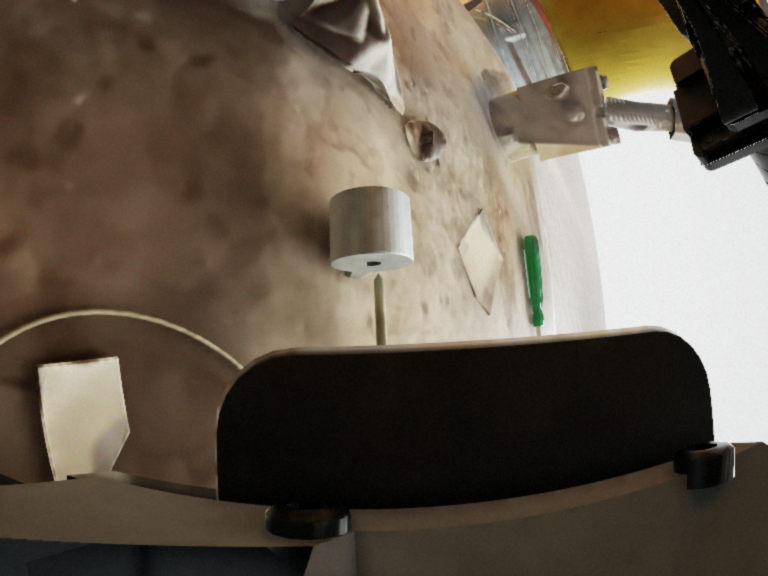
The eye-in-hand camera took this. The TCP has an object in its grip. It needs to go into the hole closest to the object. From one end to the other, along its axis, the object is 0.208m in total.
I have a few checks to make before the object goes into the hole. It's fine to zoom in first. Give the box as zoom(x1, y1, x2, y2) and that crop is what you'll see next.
zoom(330, 250, 430, 350)
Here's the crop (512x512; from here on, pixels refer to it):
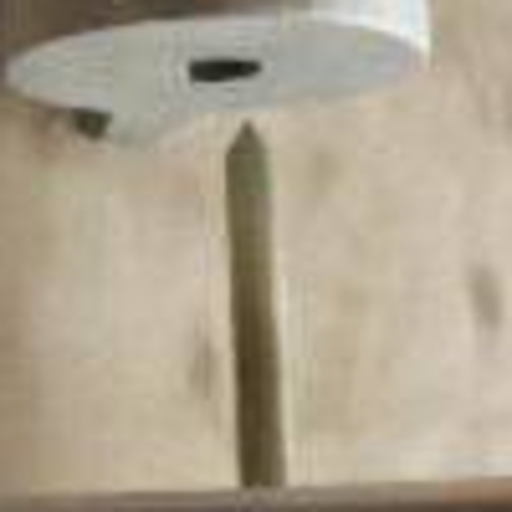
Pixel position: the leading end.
[248, 117]
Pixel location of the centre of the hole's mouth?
[215, 70]
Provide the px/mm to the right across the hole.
13.7
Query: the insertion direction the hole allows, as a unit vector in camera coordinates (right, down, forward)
[-0.05, -0.99, 0.16]
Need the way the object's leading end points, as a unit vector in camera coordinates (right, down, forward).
[-0.05, -0.96, 0.29]
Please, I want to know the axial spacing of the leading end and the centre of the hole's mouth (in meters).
0.0036
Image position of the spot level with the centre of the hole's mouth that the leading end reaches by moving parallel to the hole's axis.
[246, 69]
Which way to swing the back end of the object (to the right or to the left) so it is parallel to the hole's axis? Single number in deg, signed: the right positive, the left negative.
0
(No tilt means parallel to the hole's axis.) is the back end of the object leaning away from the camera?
no
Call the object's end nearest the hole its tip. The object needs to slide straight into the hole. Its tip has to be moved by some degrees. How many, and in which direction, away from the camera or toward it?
8 degrees, toward the camera.
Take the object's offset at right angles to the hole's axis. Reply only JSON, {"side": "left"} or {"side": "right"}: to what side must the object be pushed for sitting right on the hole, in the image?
{"side": "left"}
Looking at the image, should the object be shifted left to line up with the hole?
Yes
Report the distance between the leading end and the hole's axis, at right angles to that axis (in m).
0.0023
